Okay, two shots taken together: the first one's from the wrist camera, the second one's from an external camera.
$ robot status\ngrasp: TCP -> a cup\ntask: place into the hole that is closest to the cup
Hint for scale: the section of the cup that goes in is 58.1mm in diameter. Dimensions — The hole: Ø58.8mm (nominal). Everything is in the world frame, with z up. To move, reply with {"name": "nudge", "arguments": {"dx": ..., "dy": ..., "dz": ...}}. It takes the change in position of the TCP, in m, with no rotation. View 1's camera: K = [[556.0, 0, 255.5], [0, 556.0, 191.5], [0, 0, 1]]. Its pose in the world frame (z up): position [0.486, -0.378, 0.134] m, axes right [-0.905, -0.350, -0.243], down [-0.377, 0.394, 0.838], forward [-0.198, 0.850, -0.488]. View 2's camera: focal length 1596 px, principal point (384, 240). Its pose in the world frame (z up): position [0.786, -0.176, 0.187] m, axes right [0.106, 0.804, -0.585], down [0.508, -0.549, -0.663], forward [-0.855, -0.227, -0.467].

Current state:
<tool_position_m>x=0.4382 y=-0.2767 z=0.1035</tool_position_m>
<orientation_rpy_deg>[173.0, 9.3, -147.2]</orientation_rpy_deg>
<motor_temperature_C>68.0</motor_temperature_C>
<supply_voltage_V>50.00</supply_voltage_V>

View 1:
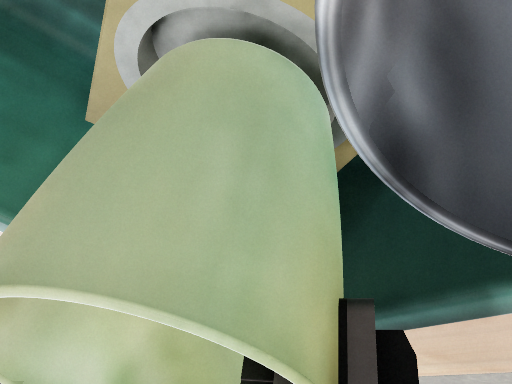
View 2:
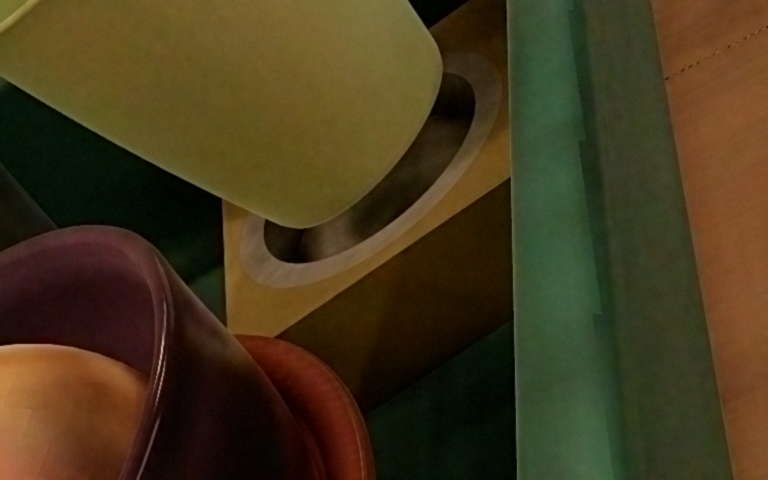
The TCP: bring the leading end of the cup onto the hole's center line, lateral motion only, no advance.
{"name": "nudge", "arguments": {"dx": 0.0031, "dy": -0.0024, "dz": 0.0000}}
